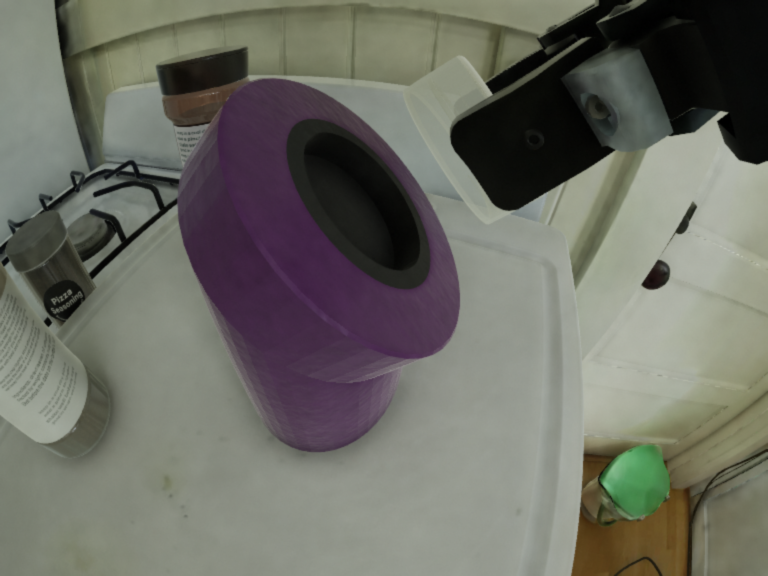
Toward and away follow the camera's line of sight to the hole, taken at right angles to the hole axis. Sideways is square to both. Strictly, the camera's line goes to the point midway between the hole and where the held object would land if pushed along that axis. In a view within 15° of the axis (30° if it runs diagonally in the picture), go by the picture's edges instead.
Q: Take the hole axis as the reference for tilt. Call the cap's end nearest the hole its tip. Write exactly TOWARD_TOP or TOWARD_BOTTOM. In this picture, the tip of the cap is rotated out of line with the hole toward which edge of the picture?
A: TOWARD_TOP
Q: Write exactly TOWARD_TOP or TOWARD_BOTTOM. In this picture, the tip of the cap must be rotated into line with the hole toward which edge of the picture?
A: TOWARD_BOTTOM
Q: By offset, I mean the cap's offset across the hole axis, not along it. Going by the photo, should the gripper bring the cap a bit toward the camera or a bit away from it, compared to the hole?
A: A bit toward the camera, 5 mm.
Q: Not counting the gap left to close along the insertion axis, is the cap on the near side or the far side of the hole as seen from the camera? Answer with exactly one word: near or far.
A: far
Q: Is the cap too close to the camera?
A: No.
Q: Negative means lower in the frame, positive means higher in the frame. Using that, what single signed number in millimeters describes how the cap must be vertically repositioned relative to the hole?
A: +4 mm
